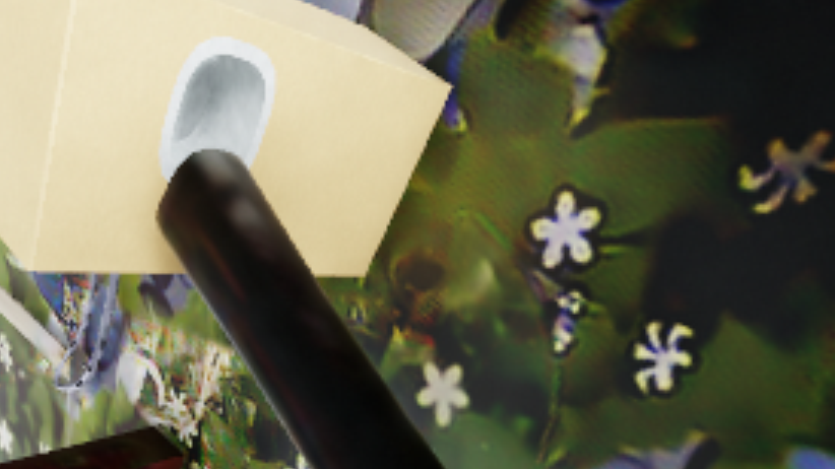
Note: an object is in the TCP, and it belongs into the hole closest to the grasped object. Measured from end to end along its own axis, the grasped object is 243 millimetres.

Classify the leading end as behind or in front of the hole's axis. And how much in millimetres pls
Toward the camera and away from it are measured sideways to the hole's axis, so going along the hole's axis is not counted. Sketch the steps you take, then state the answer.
Leading end at (197, 191), hole at (218, 122)
Gap along the axis ≈ 3.3 mm
Pushed straight in, it lands at (190, 185)
Its miss has a component of 15.9 px away from the viewer
Scale that way ≈ 3.17 px/mm
Offset = 15.9 / 3.17 = 5.0 mm
=> 5.0 mm behind
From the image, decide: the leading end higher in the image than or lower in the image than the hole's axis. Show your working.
Leading end at (197, 191), hole at (218, 122)
Gap along the axis ≈ 3.3 mm
Pushed straight in, it lands at (190, 185)
Its miss has a component of 65.4 px toward the bottom of the picture
Scale that way ≈ 3.89 px/mm
Offset = 65.4 / 3.89 = 16.8 mm
=> Lower
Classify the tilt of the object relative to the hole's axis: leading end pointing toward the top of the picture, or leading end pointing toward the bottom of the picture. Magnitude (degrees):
12° up
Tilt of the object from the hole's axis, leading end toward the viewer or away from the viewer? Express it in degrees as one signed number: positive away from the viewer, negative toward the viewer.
-3
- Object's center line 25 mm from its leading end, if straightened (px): (251, 243)
